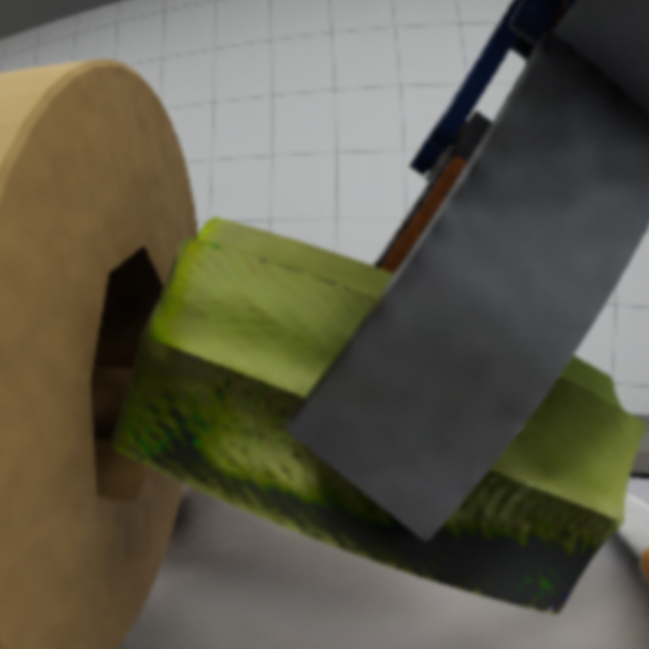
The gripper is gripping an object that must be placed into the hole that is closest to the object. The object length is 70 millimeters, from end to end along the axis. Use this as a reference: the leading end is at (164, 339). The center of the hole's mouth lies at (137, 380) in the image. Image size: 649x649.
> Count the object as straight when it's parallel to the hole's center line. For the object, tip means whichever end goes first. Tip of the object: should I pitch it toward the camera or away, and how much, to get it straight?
Away, 6°

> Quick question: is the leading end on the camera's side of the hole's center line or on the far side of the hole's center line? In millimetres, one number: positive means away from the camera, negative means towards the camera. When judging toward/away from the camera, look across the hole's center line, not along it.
-5.7

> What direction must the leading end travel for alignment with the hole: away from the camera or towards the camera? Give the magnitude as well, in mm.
5.7 mm away

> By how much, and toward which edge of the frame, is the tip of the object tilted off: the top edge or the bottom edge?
16° toward the top edge

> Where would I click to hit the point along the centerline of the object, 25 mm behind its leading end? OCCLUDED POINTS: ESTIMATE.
(322, 399)

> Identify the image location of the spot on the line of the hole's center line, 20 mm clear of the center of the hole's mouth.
(261, 391)

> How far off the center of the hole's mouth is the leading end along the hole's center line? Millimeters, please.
5.6 mm

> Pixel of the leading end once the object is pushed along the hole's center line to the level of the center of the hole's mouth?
(129, 336)

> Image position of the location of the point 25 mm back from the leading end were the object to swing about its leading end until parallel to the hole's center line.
(334, 350)

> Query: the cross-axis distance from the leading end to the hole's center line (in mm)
8.8
